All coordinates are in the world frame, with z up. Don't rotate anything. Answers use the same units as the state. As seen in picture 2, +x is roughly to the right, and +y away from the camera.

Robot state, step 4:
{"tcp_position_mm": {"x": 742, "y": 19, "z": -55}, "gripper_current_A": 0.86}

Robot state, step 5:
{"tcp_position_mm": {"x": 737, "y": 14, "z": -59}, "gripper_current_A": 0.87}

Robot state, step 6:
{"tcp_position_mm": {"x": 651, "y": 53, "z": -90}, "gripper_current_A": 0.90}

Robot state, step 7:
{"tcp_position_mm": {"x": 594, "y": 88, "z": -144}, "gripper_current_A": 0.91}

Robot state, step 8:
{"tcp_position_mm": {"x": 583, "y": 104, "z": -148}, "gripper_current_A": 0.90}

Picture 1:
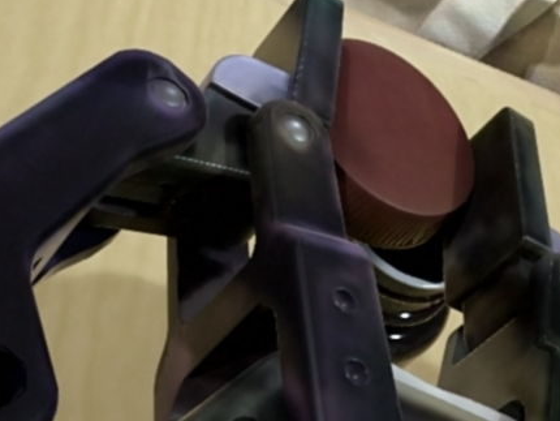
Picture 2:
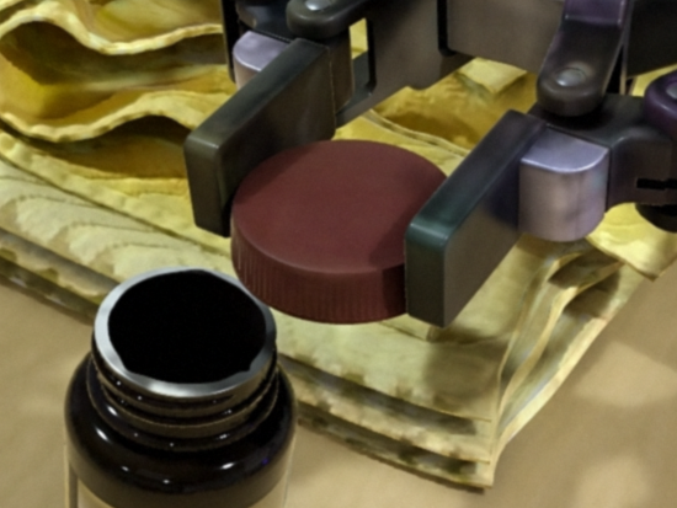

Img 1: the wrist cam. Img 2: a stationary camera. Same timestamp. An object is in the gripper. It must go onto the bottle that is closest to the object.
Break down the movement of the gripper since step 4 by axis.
{"x": -159, "y": 85, "z": -93}
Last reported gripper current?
0.90 A
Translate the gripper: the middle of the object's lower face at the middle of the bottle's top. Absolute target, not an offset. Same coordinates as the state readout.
{"x": 555, "y": 104, "z": -174}
